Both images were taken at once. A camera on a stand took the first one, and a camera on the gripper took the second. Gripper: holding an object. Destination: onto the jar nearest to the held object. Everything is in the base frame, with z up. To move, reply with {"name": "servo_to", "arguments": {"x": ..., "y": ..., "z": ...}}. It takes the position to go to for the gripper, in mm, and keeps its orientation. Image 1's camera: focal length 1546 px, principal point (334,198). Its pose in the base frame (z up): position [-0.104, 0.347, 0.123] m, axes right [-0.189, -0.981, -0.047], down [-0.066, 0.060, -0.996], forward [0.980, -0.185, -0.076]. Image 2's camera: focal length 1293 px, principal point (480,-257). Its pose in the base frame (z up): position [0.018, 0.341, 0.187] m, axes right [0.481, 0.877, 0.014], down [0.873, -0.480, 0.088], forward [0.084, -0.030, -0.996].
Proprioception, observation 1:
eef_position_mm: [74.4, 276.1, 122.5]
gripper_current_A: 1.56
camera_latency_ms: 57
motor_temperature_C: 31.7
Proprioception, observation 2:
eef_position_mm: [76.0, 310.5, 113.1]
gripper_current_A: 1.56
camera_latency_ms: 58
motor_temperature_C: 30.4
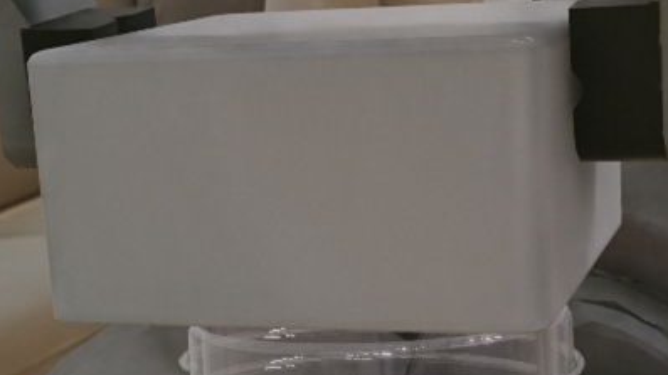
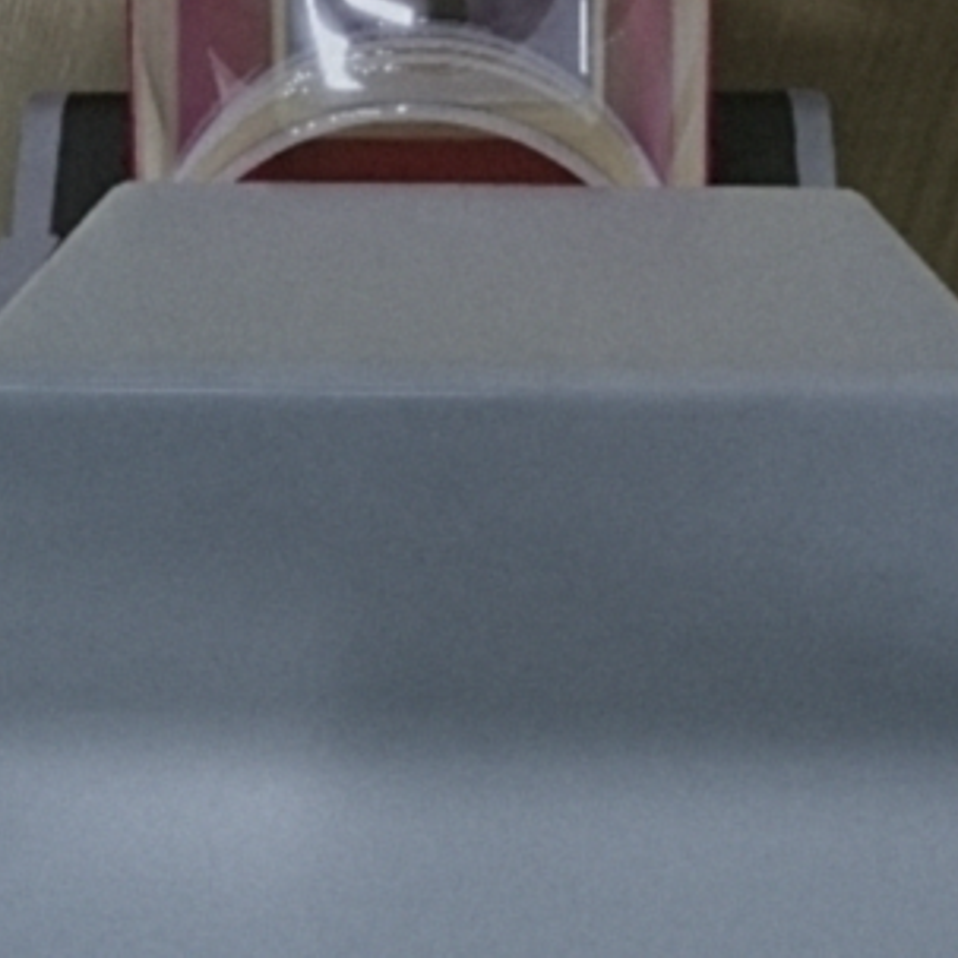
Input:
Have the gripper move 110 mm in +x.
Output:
{"name": "servo_to", "arguments": {"x": 186.0, "y": 310.5, "z": 113.1}}
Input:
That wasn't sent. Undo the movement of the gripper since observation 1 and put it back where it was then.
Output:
{"name": "servo_to", "arguments": {"x": 74.4, "y": 276.1, "z": 122.5}}
